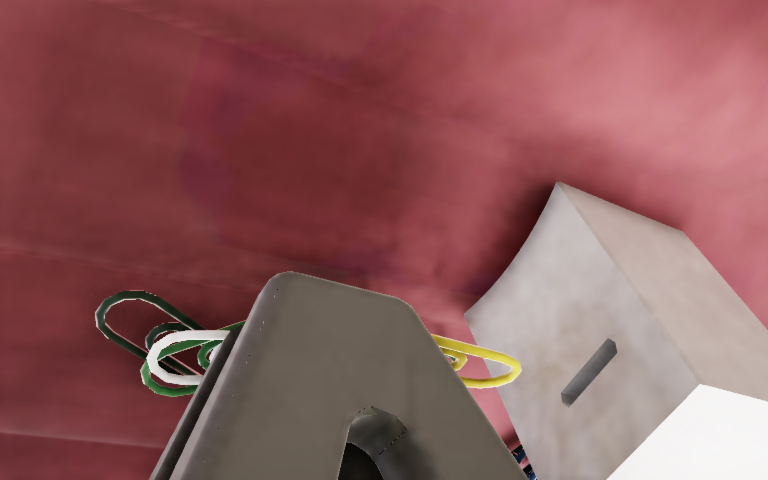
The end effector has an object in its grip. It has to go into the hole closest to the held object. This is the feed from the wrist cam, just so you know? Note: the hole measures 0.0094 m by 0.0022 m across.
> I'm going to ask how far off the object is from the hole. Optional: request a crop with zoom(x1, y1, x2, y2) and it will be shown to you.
zoom(400, 250, 630, 480)
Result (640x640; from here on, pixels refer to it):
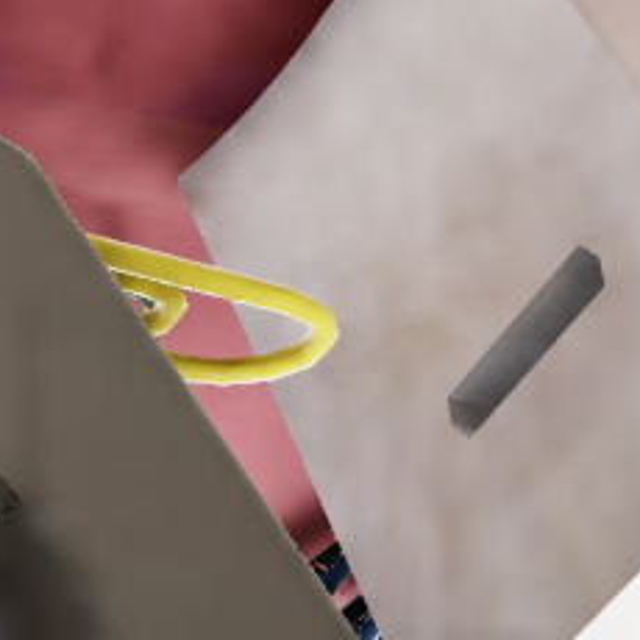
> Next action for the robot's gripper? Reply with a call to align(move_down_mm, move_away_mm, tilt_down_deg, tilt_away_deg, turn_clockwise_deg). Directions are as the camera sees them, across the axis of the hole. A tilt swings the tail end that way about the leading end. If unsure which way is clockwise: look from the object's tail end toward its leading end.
align(-2.3, -6.6, 1, -2, -23)
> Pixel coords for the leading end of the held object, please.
(317, 356)
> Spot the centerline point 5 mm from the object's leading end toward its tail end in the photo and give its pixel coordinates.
(214, 330)
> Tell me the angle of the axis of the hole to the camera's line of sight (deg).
47 degrees
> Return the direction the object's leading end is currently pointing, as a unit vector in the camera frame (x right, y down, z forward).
[0.86, 0.27, 0.43]
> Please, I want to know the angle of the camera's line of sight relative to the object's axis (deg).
53 degrees
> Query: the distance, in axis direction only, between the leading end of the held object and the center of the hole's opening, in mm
4.2 mm
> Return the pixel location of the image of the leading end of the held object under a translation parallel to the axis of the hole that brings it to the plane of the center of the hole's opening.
(398, 375)
